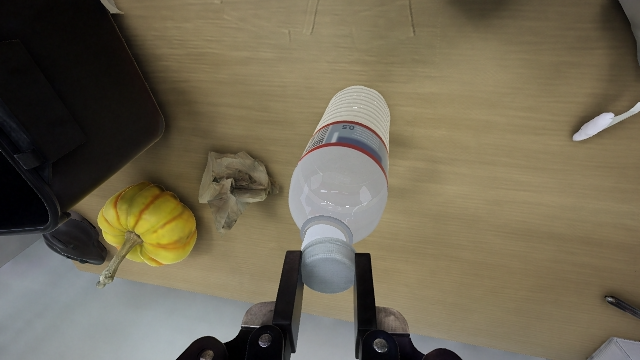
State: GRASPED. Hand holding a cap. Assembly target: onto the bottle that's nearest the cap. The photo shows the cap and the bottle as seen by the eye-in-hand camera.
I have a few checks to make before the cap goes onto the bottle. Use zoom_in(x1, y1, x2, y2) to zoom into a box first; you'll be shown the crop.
zoom_in(270, 220, 390, 340)
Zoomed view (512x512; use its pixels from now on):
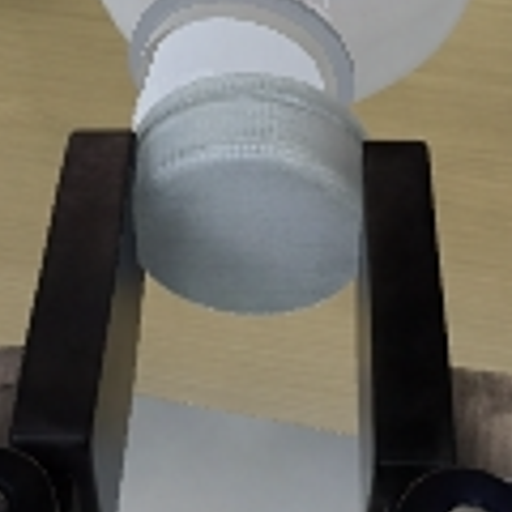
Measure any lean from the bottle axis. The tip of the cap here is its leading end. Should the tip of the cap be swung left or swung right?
It should be swung right.
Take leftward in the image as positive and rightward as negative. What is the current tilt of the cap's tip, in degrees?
7.3°
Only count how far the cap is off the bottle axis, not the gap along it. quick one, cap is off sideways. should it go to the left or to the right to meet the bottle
to the left
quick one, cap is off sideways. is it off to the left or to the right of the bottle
to the right
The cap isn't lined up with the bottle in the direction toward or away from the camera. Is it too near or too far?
Too near
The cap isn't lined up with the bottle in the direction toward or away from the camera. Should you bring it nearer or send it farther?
Farther
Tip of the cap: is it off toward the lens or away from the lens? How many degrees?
Away from the lens, 2.4°
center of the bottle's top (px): (222, 138)
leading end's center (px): (252, 161)
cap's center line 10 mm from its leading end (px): (248, 230)
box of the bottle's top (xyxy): [134, 70, 314, 201]
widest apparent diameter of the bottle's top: 184 px
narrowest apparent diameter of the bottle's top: 124 px
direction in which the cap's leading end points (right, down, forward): [0.07, -0.54, 0.84]
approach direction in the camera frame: [0.20, -0.55, 0.81]
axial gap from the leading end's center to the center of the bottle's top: 4.8 mm
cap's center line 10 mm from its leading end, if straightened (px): (236, 230)
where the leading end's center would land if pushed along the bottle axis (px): (259, 130)
